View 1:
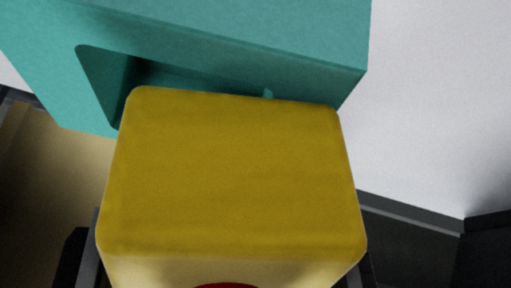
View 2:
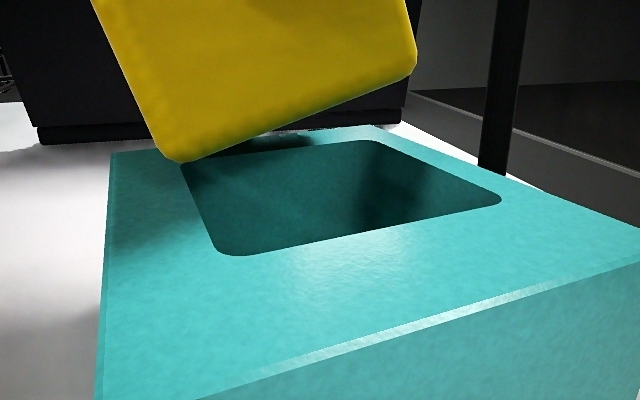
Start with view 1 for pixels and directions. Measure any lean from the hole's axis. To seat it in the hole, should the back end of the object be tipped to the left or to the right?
left
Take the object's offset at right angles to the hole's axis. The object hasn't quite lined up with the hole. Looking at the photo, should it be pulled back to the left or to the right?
It should be pulled back to the left.
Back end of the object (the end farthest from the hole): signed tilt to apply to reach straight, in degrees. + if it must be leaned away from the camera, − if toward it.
16°
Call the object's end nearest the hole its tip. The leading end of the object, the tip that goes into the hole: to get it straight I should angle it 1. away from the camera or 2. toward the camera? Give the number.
2
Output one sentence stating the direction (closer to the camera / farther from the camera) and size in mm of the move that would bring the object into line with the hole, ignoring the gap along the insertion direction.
Move it 7.8 mm farther from the camera.
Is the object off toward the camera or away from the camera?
toward the camera
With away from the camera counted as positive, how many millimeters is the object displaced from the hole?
-7.8 mm
